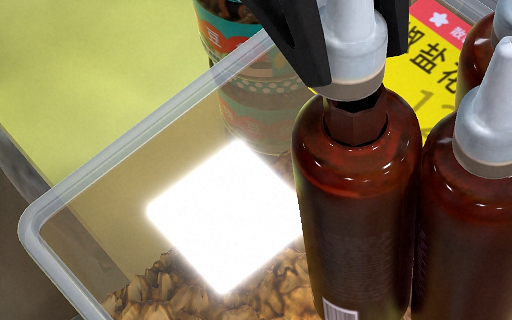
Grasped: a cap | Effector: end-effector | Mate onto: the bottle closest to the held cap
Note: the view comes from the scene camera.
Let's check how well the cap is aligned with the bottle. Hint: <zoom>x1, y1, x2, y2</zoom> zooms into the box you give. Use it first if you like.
<zoom>280, 0, 450, 170</zoom>
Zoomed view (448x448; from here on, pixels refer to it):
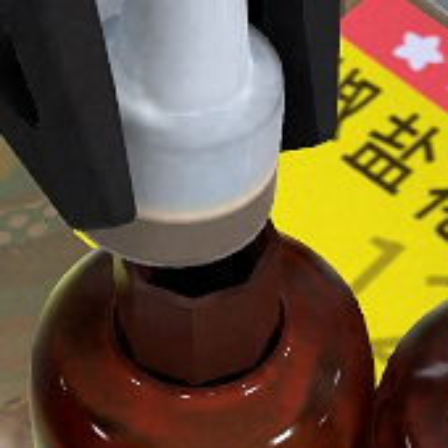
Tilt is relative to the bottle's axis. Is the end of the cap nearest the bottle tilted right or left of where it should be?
left
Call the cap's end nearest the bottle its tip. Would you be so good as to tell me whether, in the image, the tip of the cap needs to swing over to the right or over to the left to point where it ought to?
It needs to swing 5° over to the right.
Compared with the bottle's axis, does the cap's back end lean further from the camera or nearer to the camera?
Further
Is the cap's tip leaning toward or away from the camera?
It's leaning toward the camera.
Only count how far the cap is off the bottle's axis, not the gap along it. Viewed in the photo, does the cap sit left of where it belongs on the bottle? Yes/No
Yes
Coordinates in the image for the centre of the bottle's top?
(195, 238)
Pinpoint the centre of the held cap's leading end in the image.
(166, 191)
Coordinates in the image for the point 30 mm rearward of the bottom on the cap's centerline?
(182, 16)
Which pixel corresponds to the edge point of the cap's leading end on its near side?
(170, 269)
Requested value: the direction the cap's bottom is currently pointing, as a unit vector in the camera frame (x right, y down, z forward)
[0.01, 0.63, 0.77]
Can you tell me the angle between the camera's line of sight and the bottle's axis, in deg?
36 deg
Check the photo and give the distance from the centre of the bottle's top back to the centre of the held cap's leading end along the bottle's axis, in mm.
11.0 mm
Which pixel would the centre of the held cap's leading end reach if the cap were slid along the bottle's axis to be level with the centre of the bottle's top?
(169, 240)
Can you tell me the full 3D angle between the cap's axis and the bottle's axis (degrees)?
9 deg
